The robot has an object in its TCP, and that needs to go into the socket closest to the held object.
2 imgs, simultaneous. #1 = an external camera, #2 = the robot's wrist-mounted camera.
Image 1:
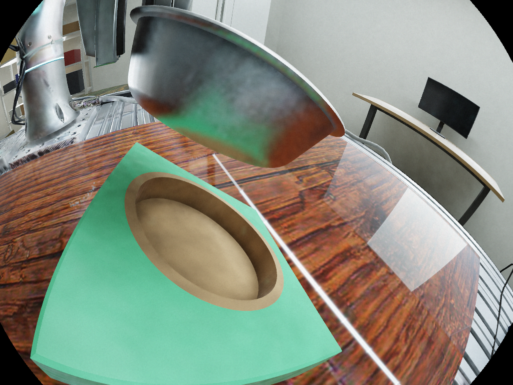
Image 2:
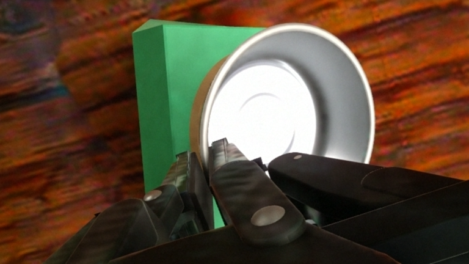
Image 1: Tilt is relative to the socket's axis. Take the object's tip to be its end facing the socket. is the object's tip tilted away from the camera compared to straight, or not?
yes
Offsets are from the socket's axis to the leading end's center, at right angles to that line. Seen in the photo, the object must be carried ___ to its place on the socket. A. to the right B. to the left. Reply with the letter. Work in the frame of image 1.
A
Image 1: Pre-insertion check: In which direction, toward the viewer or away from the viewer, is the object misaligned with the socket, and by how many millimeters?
Toward the viewer, 5.0 mm
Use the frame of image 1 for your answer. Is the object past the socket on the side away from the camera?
No
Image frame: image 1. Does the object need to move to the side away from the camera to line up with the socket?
Yes
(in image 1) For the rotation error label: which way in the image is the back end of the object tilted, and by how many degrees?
Left, 6°
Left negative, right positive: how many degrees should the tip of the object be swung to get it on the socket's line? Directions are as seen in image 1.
-6°
